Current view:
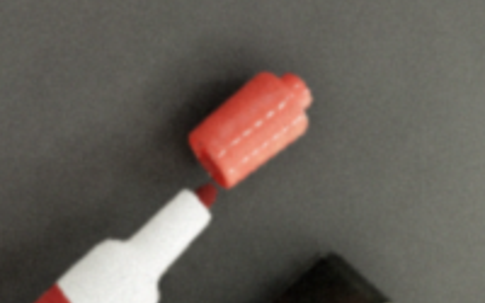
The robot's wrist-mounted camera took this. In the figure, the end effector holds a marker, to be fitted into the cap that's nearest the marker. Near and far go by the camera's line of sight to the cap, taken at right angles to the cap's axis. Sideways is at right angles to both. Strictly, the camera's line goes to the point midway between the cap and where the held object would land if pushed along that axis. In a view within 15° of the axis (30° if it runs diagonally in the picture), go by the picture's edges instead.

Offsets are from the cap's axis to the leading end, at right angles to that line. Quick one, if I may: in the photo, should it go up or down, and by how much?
Up, 5.3 mm
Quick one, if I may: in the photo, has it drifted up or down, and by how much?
Down, 5.3 mm
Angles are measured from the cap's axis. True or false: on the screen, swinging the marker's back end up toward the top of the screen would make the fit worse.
False
